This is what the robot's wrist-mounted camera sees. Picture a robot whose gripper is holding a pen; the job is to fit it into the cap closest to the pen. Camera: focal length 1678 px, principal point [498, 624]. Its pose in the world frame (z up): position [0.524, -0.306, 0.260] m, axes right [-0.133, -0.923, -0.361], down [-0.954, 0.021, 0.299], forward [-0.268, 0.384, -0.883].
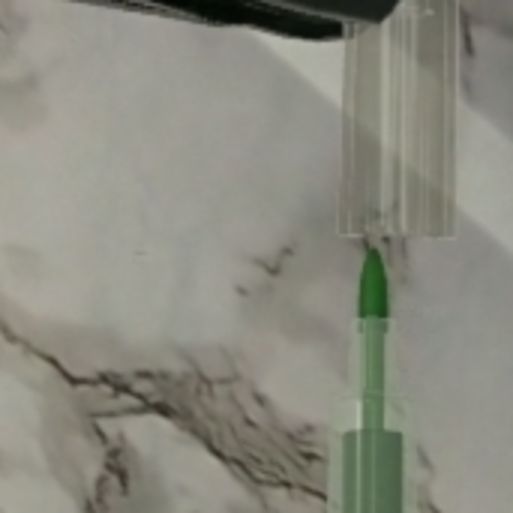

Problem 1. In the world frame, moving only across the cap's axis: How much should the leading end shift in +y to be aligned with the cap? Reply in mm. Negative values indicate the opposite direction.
0
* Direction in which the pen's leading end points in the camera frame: [0.00, -1.00, -0.03]
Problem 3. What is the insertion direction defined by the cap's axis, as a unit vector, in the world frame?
[0.99, -0.13, -0.11]
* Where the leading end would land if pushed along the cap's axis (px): [373, 234]
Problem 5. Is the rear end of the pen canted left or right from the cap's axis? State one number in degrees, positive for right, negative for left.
1
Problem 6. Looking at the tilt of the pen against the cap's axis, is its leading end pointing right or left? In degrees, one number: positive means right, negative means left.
-1
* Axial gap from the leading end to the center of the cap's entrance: 1 mm
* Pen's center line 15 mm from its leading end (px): [373, 421]
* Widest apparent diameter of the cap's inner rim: 96 px
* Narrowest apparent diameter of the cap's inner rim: 2 px
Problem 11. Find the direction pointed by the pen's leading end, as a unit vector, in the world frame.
[0.96, -0.04, -0.27]
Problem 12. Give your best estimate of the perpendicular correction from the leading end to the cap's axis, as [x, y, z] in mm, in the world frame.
[-0.5, -0.3, -4.0]
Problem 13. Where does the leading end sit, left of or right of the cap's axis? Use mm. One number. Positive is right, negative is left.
-2
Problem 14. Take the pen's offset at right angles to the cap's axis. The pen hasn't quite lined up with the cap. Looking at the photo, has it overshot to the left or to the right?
It has overshot to the left.
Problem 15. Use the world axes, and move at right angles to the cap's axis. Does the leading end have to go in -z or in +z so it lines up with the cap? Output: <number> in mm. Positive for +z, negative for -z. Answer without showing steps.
-4
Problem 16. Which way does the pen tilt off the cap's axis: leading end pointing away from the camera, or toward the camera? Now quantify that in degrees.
Away, 10°
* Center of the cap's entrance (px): [397, 236]
